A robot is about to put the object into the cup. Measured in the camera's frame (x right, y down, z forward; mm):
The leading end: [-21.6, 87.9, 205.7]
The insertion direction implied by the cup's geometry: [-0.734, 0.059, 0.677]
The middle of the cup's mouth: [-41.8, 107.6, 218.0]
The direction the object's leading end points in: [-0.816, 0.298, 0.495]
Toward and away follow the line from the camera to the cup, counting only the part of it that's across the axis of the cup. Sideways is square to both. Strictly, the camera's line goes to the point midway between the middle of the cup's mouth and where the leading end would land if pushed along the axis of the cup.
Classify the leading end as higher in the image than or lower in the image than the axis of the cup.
Higher
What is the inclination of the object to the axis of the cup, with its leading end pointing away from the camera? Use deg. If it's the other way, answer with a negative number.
-2
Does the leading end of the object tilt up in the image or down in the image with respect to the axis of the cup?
Down
